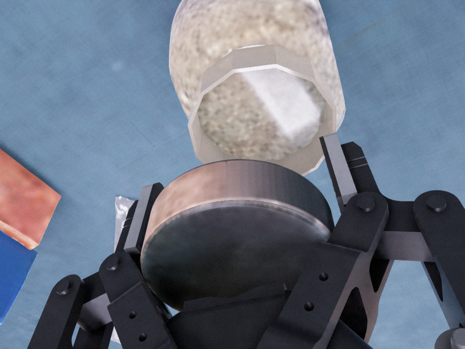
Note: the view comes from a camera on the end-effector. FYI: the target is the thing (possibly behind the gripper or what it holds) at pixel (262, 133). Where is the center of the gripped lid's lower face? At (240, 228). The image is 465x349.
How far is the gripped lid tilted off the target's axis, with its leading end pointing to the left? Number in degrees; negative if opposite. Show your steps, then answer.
Leading end at (240, 228)
20 mm back along its center line: (240, 273)
If it were straight, that would be at (240, 273)
The difference has a component of 0.2 px to the right
At about 3.06 px/mm, that's 0.2 / 3.06 = 0.1 mm
Its rear end leans asin(0.1 / 20) = 0° that way
=> 0
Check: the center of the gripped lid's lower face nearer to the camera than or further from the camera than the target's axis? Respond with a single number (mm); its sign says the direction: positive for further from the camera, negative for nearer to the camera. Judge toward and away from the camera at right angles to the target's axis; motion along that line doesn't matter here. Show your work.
Leading end at (240, 228), target at (262, 133)
Gap along the axis ≈ 32.6 mm
Pushed straight on, it lands at (241, 170)
Its miss has a component of 36.7 px further from the camera
Scale that way ≈ 1.95 px/mm
Offset = 36.7 / 1.95 = 18.8 mm
=> 18.8
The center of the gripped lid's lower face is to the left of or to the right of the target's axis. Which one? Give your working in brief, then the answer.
Leading end at (240, 228), target at (262, 133)
Gap along the axis ≈ 32.6 mm
Pushed straight on, it lands at (241, 170)
Its miss has a component of 22.0 px to the left
Scale that way ≈ 2.45 px/mm
Offset = 22.0 / 2.45 = 9.0 mm
=> left
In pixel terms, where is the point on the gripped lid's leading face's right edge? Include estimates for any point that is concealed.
(331, 226)
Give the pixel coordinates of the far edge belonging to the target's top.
(262, 188)
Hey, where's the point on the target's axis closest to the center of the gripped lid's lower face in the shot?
(265, 189)
